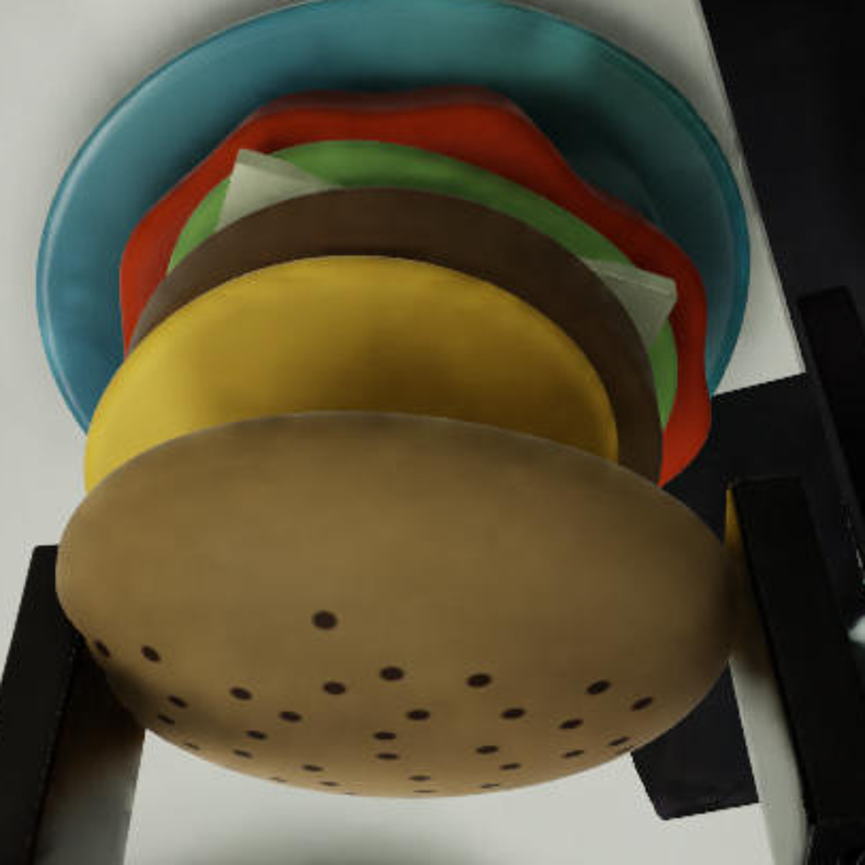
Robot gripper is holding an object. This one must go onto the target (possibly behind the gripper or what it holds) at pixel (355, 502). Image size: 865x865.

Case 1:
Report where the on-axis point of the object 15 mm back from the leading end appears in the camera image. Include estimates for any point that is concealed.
(392, 695)

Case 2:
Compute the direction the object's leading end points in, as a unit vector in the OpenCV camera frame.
[0.06, -0.85, 0.52]

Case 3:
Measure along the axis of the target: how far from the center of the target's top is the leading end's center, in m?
0.0190 m

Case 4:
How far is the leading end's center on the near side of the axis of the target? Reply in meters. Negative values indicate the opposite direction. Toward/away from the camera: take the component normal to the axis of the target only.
0.0096

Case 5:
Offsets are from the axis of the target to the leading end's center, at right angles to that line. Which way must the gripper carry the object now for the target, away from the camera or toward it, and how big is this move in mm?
Away from the camera, 9.6 mm.

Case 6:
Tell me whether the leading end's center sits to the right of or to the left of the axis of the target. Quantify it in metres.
0.0059 m right

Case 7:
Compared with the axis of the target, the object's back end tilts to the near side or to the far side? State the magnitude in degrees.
21 degrees to the far side

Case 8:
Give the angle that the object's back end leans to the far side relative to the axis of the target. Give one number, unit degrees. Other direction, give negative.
21
